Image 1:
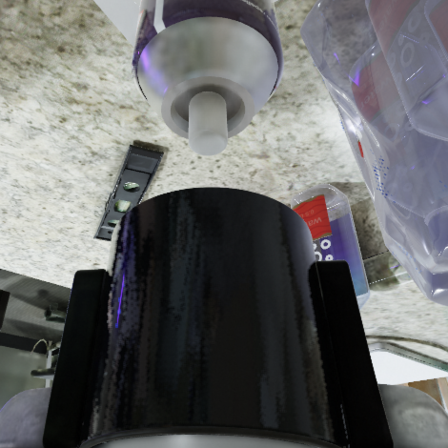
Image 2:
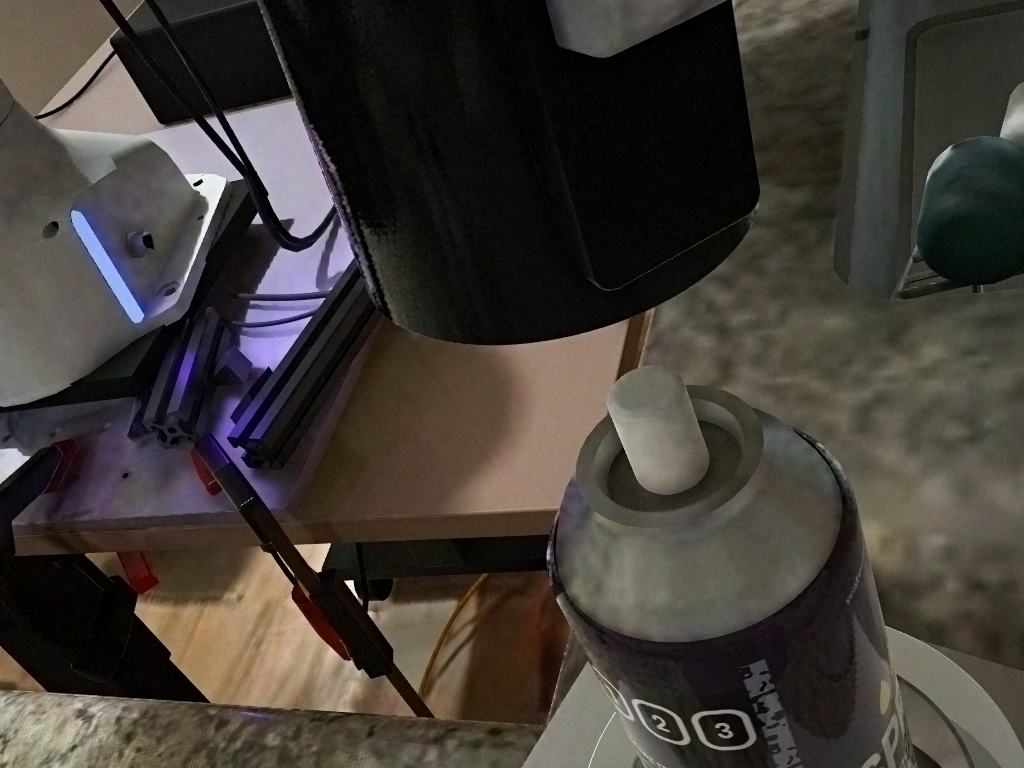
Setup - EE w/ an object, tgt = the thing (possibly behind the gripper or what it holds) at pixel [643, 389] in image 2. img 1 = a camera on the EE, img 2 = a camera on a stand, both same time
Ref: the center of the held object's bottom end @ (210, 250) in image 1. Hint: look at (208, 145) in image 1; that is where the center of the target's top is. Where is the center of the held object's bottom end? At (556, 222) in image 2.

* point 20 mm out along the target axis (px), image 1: (208, 201)
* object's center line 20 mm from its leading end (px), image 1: (211, 324)
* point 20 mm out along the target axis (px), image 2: (604, 286)
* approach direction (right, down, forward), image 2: [0.34, 0.71, 0.62]
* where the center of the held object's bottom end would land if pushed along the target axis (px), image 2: (626, 401)
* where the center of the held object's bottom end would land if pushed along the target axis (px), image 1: (209, 152)
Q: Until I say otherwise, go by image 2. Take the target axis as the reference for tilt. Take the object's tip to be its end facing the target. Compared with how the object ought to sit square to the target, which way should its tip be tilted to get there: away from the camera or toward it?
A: Away from the camera
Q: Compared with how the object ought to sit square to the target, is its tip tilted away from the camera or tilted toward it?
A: Toward it
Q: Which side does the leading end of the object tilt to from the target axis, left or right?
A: left
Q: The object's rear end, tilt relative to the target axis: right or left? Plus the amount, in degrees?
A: 5.8 degrees right
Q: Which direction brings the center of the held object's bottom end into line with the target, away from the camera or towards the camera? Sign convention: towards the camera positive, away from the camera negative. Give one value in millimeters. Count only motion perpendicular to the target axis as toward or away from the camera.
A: -1.2
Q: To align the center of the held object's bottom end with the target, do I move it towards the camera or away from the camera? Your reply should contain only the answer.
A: away
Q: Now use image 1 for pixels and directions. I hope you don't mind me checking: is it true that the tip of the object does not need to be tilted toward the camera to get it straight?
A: No
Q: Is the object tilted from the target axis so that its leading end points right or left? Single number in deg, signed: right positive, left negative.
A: 0.3
